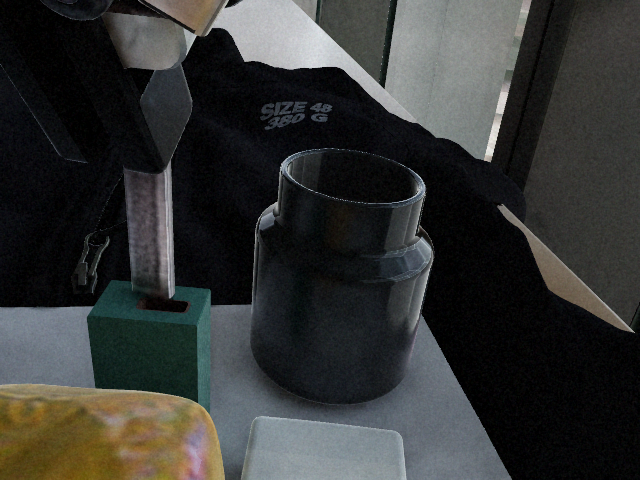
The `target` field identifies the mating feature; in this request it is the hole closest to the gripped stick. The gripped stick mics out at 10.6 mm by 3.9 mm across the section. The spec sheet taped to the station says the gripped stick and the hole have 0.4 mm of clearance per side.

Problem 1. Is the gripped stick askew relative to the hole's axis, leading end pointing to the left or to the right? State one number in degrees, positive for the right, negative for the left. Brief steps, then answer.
Leading end at [153, 294]
30 mm back along its center line: [148, 185]
If it were straight, that would be at [147, 186]
The difference has a component of 0.5 px to the right
At about 4.52 px/mm, that's 0.5 / 4.52 = 0.1 mm
Its upper end leans asin(0.1 / 30) = 0° that way
So: 0

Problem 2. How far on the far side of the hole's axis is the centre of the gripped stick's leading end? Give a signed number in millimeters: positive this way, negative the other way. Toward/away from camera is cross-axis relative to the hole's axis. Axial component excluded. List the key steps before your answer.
Leading end at [153, 294], hole at [163, 305]
Gap along the axis ≈ 0.1 mm
Pushed straight in, it lands at [153, 294]
Its miss has a component of 11.2 px further from the camera
Scale that way ≈ 2.24 px/mm
Offset = 11.2 / 2.24 = 5.0 mm
So: +5.0

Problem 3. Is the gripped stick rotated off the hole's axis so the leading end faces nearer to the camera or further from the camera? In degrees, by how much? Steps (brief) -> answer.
If it were straight, the gripped stick would be seen about 56° from end-on
It's seen about 57° from end-on
Its upper end leans 57 - 56 = 1° further from the camera, so its leading end points nearer to the camera
So: Nearer, 1°

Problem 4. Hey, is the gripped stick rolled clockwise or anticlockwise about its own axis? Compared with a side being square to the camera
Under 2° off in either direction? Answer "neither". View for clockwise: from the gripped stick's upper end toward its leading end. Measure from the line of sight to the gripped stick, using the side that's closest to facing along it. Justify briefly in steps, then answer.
Across its leading end, its midline runs from [134, 290] to [173, 298]
Square to the camera, that would run from [132, 295] to [175, 292]
So it's rolled about 29° clockwise
So: Clockwise

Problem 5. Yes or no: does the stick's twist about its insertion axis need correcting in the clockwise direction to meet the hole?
No

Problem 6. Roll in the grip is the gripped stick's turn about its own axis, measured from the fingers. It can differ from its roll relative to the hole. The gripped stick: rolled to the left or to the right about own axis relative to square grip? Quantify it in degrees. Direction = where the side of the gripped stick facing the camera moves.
0°

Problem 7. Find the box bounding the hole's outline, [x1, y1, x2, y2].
[137, 297, 189, 312]

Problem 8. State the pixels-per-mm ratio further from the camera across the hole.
2.3

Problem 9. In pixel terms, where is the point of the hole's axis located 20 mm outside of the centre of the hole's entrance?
[160, 234]

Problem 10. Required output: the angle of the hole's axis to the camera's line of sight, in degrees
55°
